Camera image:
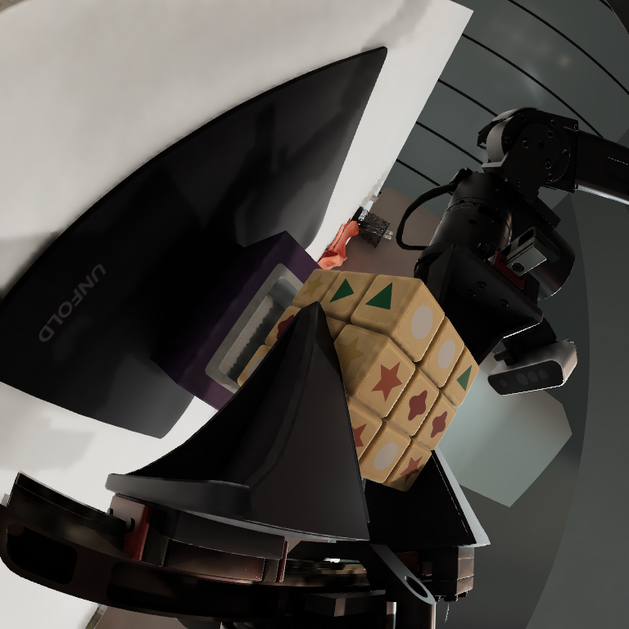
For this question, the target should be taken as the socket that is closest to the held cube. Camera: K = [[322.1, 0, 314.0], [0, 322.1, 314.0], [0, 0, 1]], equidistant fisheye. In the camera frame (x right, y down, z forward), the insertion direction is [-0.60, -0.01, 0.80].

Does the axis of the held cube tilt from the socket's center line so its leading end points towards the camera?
No
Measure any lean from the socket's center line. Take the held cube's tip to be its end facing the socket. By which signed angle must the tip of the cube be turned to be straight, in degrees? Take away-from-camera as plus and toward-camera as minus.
-2°
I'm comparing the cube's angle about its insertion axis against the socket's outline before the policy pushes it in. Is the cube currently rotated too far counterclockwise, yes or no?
Yes.
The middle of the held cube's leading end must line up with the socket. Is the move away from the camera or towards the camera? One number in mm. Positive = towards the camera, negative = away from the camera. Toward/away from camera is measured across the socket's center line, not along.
-5
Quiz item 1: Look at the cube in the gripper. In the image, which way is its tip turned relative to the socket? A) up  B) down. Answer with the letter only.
A
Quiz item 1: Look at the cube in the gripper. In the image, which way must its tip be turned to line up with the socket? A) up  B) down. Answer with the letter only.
B
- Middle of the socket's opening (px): (289, 352)
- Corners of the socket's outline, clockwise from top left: (281, 274), (347, 338), (298, 423), (216, 368)
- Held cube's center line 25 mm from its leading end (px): (354, 374)
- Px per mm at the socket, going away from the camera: 1.6
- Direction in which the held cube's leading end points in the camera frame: [-0.52, -0.17, 0.84]
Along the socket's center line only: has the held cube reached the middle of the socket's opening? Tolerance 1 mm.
No
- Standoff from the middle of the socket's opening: 32 mm
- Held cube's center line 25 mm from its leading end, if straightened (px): (358, 364)
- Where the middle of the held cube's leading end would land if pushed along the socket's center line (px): (282, 349)
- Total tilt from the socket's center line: 10°
